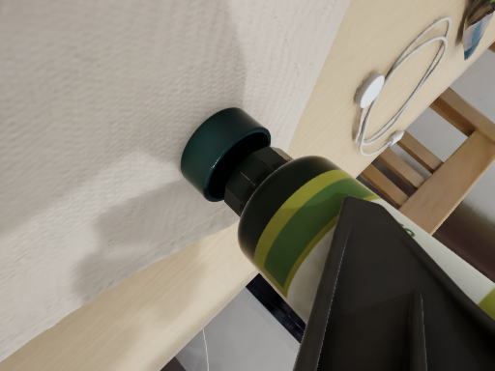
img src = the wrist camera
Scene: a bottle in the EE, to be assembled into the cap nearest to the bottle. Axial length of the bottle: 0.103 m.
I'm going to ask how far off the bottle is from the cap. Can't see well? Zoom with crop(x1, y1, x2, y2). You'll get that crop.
crop(160, 120, 380, 340)
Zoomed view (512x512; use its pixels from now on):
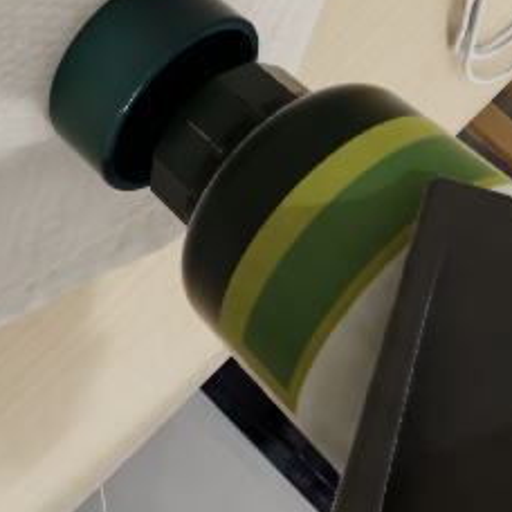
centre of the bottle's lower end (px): (223, 138)
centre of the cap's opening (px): (184, 108)
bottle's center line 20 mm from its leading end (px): (296, 205)
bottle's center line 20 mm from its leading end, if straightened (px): (303, 209)
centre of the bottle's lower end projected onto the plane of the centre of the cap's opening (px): (194, 113)
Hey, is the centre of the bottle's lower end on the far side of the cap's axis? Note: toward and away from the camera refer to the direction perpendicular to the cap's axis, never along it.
yes
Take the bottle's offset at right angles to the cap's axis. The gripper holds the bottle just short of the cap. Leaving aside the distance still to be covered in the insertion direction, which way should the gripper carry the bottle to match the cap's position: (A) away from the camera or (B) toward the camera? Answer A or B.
B
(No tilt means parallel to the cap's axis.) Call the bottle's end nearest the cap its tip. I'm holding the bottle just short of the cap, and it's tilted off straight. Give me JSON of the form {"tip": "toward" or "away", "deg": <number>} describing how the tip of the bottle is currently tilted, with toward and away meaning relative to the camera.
{"tip": "away", "deg": 10.1}
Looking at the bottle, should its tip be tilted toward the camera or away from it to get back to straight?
toward
